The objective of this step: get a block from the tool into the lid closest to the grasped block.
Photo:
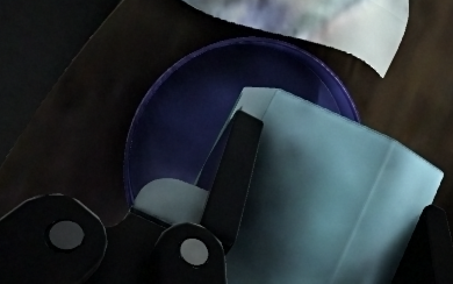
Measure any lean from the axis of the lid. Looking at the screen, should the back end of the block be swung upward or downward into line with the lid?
downward
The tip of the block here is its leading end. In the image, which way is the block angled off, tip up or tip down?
Tip down
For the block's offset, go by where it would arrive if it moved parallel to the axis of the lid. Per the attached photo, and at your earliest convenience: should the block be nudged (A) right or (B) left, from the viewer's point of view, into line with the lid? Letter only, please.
B
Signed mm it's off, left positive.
-1.6 mm
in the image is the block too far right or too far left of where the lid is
too far right
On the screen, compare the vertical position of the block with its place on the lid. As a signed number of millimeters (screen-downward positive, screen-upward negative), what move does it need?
-4.2 mm
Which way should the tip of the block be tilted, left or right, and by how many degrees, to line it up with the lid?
Left, 8 degrees
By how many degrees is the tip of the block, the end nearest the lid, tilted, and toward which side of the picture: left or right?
8° to the right
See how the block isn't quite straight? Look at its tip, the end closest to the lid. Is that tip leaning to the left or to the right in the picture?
Right
